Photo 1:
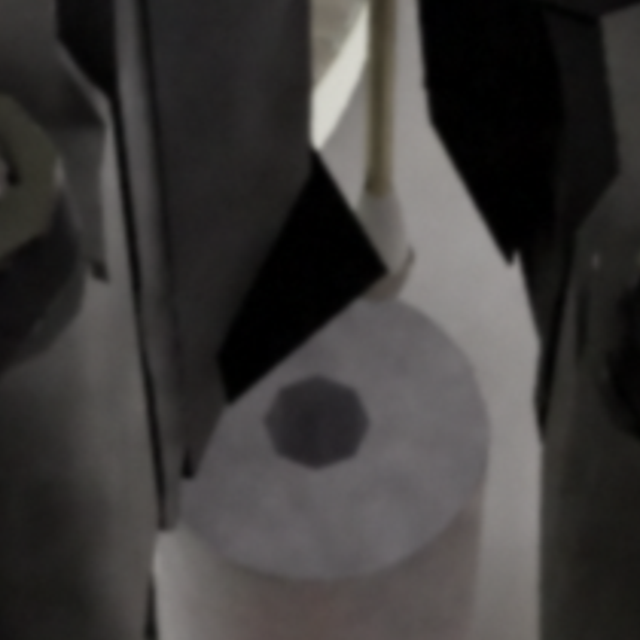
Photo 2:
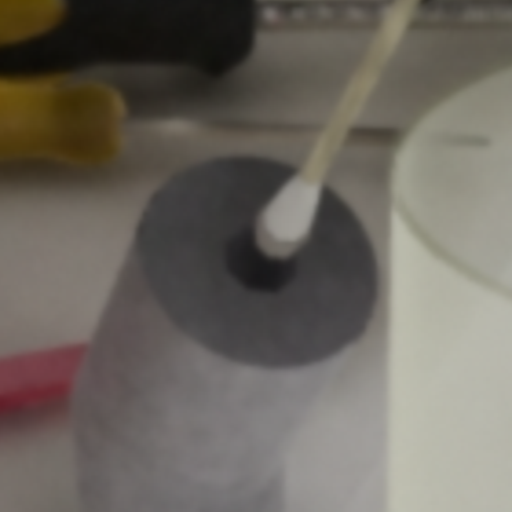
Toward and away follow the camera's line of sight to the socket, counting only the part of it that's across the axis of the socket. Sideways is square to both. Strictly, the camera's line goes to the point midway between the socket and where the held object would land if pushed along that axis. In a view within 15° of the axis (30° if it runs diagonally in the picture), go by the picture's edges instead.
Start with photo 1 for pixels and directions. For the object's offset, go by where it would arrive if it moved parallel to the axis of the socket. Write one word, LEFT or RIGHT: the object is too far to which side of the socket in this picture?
RIGHT

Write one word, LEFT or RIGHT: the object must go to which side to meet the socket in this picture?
LEFT

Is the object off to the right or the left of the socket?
It's off to the right.

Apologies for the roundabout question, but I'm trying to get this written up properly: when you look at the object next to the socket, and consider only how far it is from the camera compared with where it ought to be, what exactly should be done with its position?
Move it closer to the camera

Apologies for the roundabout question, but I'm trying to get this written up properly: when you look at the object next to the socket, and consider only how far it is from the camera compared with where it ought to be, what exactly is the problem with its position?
It's too far from the camera
